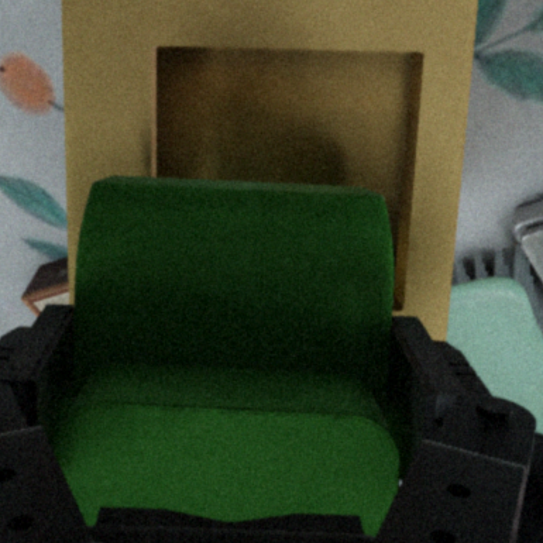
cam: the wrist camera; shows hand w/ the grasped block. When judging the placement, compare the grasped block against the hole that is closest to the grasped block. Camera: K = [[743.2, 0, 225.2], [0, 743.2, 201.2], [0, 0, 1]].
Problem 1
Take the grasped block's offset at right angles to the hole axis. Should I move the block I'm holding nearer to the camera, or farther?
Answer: I should move it nearer.

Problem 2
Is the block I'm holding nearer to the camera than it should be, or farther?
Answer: It's farther than it should be.

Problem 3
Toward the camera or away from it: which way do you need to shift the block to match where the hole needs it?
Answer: Toward

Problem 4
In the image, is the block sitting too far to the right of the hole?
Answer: No

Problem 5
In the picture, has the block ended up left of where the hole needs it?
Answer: Yes

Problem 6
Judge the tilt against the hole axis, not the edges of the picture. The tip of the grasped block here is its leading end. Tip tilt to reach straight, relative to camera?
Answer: 8° toward the camera.
